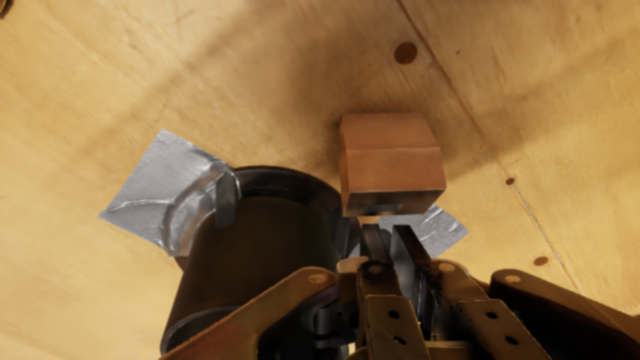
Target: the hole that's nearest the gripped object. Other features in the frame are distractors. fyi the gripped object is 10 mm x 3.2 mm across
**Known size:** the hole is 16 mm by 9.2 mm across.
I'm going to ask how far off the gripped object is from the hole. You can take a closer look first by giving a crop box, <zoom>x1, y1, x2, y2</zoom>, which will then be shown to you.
<zoom>330, 180, 430, 280</zoom>
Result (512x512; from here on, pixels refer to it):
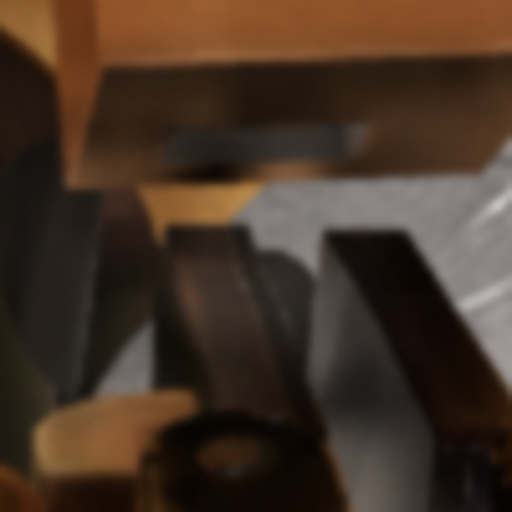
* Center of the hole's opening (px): (263, 145)
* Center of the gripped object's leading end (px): (260, 252)
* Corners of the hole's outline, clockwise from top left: (172, 130), (373, 123), (349, 159), (158, 166)
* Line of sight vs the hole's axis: 72°
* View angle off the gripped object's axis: 76°
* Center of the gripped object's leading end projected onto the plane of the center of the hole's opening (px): (254, 195)

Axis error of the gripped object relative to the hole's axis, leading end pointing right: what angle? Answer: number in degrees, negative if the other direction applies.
3

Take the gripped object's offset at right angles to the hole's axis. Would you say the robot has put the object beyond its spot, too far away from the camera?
Yes

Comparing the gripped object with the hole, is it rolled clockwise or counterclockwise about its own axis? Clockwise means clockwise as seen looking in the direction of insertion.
Clockwise
